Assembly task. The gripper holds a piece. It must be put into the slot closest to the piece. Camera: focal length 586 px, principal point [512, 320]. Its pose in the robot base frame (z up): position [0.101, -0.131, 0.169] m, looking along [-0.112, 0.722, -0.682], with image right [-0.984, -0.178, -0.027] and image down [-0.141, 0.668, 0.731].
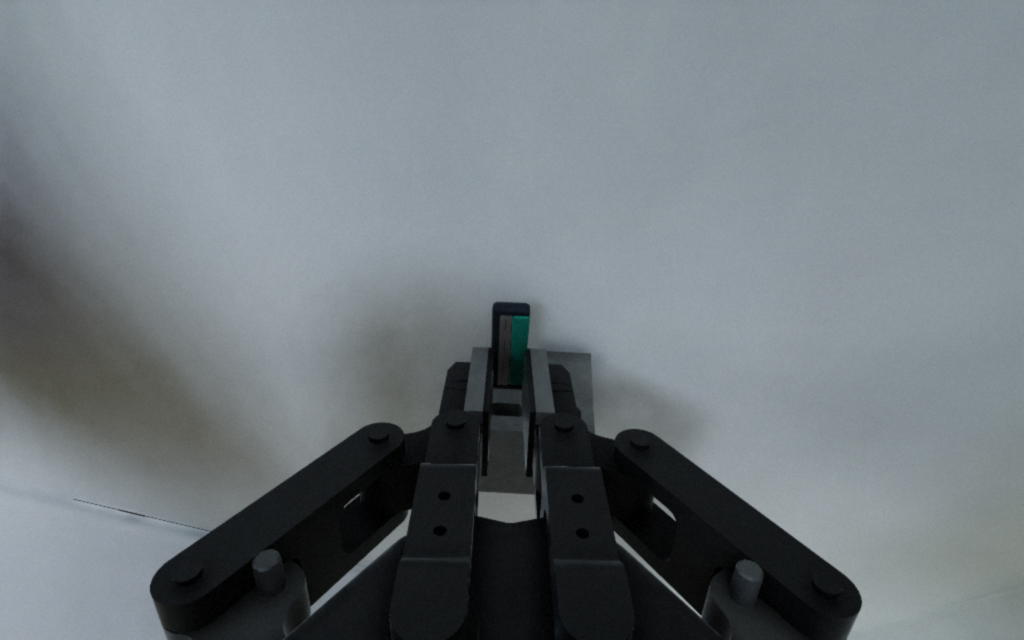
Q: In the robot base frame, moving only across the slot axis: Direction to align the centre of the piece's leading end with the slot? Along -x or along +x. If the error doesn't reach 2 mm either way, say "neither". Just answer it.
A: neither
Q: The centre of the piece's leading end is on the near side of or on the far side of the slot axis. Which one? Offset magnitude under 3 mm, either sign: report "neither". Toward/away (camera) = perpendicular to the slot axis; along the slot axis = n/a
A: near side
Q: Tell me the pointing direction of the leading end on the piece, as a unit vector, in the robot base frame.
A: [-0.14, 0.99, -0.02]
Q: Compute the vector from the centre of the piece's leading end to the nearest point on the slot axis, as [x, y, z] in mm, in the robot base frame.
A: [0.2, 0.0, -4.1]
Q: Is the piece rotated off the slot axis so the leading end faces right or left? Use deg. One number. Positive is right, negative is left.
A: -1
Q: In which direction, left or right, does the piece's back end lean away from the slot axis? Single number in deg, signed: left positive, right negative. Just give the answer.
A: -1
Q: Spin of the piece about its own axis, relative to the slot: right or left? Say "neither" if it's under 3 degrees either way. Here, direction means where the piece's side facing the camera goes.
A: neither
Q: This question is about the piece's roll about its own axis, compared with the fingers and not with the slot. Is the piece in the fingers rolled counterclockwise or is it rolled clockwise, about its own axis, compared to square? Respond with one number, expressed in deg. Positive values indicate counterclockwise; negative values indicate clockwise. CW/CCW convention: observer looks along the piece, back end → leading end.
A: -1
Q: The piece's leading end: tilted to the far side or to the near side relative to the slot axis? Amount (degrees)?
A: 1 degree to the far side
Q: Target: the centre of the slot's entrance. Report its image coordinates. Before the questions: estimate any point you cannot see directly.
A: [506, 409]
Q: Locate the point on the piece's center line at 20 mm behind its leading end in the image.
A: [509, 346]
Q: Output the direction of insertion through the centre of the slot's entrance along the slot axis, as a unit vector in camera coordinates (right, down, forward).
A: [-0.02, 0.68, 0.73]
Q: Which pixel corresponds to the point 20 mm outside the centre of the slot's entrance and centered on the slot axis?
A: [506, 376]
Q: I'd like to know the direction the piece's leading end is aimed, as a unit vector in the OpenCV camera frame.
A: [-0.04, 0.67, 0.74]
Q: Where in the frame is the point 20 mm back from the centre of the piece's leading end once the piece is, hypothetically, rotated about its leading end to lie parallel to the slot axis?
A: [508, 345]
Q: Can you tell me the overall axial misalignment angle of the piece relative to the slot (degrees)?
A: 1
